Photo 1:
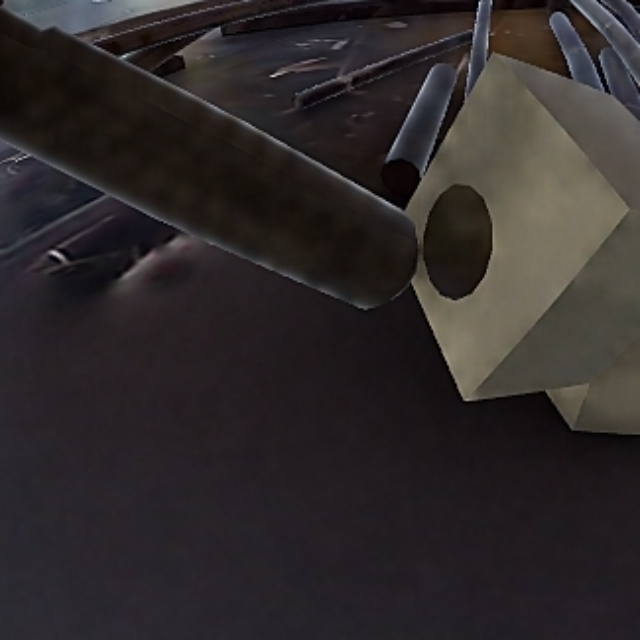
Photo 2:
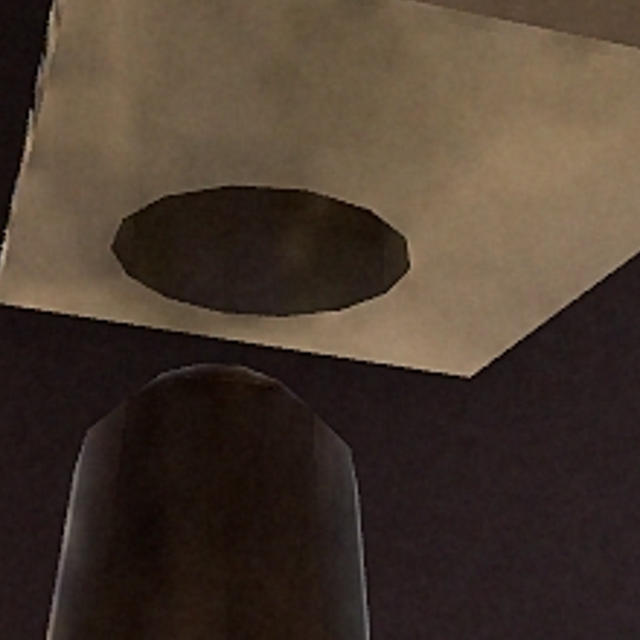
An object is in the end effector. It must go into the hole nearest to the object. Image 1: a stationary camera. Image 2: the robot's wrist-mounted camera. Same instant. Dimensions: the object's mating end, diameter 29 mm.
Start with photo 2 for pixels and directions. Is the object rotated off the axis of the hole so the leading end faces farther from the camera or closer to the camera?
farther
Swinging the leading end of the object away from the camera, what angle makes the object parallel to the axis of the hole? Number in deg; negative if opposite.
-21.0
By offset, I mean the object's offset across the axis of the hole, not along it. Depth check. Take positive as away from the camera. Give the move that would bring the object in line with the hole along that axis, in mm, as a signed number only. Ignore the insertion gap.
-11.0
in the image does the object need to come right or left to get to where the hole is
right
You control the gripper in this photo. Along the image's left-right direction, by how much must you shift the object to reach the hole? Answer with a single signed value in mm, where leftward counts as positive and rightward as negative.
-3.8 mm
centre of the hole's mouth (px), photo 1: x=455, y=241
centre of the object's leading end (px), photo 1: x=392, y=265
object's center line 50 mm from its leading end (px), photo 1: x=241, y=190
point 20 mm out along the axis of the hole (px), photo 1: x=393, y=236
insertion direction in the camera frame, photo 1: [0.87, 0.07, 0.49]
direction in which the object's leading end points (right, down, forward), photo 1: [0.70, 0.36, 0.62]
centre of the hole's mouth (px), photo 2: x=259, y=258
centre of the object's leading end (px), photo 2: x=217, y=428
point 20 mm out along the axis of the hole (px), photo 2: x=254, y=457
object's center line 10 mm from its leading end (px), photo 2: x=214, y=517
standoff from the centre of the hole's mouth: 14.4 mm
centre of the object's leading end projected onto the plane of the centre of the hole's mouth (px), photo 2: x=224, y=297
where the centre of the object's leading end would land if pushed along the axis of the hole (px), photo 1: x=435, y=267
